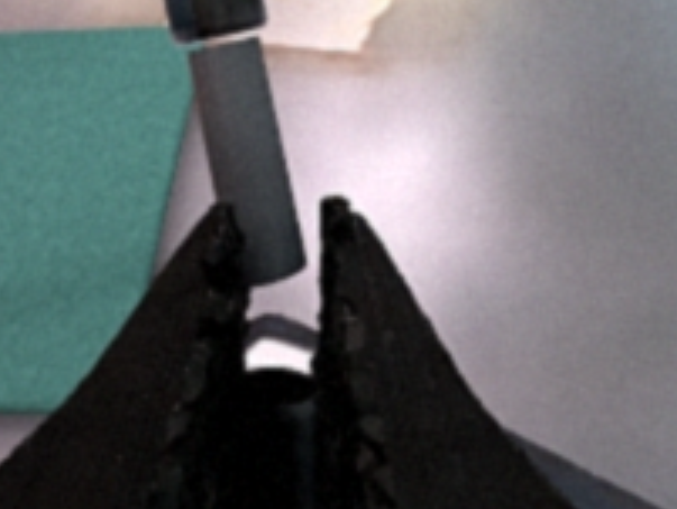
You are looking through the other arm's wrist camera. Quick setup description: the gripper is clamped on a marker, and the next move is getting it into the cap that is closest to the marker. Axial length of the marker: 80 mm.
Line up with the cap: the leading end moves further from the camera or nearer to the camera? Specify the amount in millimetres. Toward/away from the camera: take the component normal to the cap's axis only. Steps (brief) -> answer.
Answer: Leading end at [269, 273], cap at [274, 386]
Gap along the axis ≈ 11.8 mm
Pushed straight in, it lands at [264, 401]
Its miss has a component of 15.4 px nearer to the camera
Scale that way ≈ 4.45 px/mm
Offset = 15.4 / 4.45 = 3.5 mm
=> 3.5 mm further
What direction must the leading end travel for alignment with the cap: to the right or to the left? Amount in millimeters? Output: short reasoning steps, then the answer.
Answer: Leading end at [269, 273], cap at [274, 386]
Gap along the axis ≈ 11.8 mm
Pushed straight in, it lands at [264, 401]
Its miss has a component of 9.1 px to the left
Scale that way ≈ 9.89 px/mm
Offset = 9.1 / 9.89 = 0.9 mm
=> 0.9 mm right
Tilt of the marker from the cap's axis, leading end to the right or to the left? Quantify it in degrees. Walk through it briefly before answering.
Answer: Leading end at [269, 273]
20 mm back along its center line: [229, 75]
If it were straight, that would be at [278, 70]
The difference has a component of 48.3 px to the left
At about 9.4 px/mm, that's 48.3 / 9.4 = 5.1 mm
Its back end leans asin(5.1 / 20) = 15° that way, so its leading end points to the right
=> 15° right
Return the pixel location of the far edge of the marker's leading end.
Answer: [270, 262]
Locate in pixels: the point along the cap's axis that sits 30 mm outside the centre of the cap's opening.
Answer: [286, 85]
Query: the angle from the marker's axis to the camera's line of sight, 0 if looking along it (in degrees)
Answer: 76
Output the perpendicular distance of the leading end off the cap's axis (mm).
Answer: 3.6
